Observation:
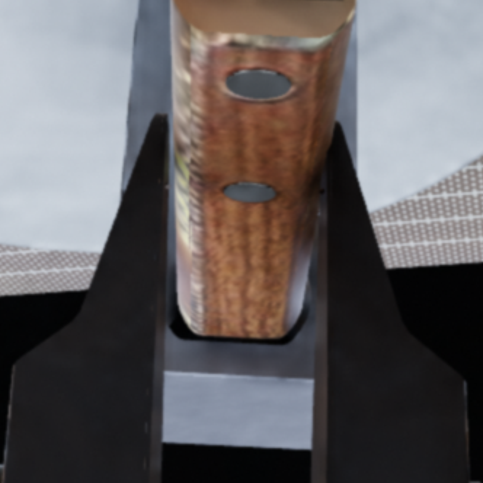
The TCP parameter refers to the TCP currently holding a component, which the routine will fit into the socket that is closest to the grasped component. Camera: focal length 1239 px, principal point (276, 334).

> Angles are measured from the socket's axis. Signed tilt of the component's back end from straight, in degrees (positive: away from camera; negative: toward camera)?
-9°

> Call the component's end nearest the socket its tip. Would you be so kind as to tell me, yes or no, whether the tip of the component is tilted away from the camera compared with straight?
Yes

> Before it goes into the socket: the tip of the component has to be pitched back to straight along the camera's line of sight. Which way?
Toward the lens

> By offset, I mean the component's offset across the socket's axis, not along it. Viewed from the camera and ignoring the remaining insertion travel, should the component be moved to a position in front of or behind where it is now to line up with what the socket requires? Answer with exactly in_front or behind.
behind

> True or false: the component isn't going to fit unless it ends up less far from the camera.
False

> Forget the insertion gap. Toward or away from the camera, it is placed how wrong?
Too much toward the camera

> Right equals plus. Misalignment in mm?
1.0 mm

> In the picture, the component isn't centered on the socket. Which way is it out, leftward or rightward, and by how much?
Rightward, 1.0 mm

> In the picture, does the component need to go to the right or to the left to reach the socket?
It needs to go to the left.
